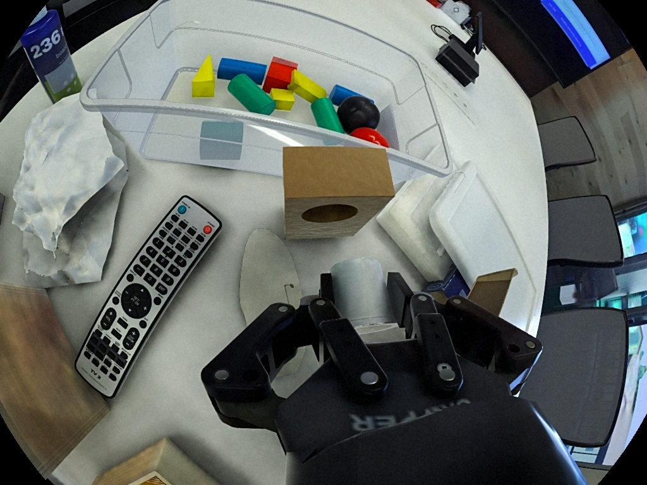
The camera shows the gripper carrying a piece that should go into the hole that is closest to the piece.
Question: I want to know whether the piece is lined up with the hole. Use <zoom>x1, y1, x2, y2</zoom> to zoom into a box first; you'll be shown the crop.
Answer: <zoom>280, 190, 460, 370</zoom>
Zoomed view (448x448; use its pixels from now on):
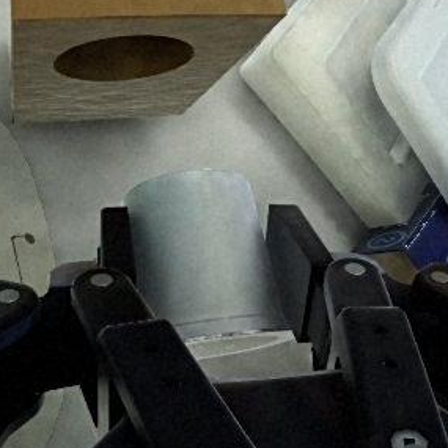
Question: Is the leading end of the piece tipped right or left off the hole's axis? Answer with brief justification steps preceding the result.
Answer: Leading end at (185,193)
30 mm back along its center line: (199,296)
If it were straight, that would be at (195,298)
The difference has a component of 3.1 px right
At about 3.64 px/mm, that's 3.1 / 3.64 = 0.9 mm
Its tail end leans asin(0.9 / 30) = 2° that way, so its leading end points left
=> left
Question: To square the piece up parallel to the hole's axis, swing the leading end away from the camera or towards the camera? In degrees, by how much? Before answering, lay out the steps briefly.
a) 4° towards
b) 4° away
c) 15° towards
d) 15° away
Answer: If it were straight, the piece would be seen about 85° from end-on
It's seen about 70° from end-on
Its tail end leans 85 - 70 = 15° towards the camera, so its leading end points away from the camera
=> c
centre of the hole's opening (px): (124,60)
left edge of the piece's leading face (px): (120,202)
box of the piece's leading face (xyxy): [120, 167, 248, 215]
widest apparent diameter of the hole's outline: 142 px
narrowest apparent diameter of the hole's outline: 44 px
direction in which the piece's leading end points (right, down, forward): [-0.09, -0.89, 0.45]
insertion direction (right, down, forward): [-0.09, -0.97, 0.21]
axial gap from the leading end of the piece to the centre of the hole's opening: 41.9 mm
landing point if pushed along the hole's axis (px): (168,53)
